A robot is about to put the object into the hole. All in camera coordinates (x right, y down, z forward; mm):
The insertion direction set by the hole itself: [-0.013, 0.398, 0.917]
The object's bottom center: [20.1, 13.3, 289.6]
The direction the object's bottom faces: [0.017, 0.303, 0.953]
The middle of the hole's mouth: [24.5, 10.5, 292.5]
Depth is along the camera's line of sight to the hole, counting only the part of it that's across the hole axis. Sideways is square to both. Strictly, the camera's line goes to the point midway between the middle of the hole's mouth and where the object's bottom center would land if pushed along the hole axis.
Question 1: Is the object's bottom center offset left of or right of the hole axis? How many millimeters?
left, 3.4 mm
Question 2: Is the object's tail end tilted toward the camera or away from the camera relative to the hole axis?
toward
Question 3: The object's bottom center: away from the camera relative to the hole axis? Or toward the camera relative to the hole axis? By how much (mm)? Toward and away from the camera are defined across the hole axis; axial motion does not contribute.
toward, 4.7 mm
